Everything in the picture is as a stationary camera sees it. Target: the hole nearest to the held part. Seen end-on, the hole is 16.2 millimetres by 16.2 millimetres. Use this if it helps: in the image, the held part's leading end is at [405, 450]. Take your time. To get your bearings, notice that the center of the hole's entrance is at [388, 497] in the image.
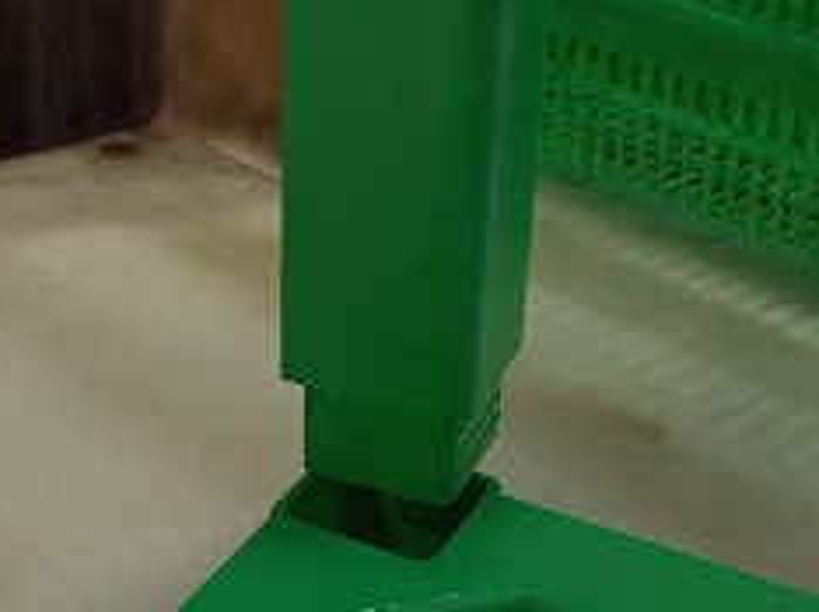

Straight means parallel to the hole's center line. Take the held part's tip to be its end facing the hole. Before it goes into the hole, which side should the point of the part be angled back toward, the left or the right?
It should be angled back toward the left.

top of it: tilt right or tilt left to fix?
right

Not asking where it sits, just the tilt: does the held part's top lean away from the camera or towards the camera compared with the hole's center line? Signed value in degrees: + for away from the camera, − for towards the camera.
-2

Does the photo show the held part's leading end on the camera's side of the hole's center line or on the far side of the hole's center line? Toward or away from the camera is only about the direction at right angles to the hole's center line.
far side

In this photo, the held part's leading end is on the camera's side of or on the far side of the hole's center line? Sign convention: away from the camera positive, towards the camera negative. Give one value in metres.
0.0044

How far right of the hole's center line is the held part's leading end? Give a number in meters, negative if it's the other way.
0.0012

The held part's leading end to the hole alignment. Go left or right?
left

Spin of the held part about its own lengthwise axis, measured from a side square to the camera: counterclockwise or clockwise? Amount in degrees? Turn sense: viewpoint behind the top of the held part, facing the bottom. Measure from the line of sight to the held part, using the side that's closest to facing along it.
21° clockwise

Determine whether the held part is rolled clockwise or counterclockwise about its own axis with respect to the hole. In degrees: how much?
3° counterclockwise

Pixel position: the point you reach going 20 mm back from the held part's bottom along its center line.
[413, 278]

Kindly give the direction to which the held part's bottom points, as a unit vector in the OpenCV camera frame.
[-0.05, 0.89, 0.45]

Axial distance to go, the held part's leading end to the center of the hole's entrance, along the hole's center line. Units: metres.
0.0030 m

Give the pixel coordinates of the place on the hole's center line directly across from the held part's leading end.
[391, 472]
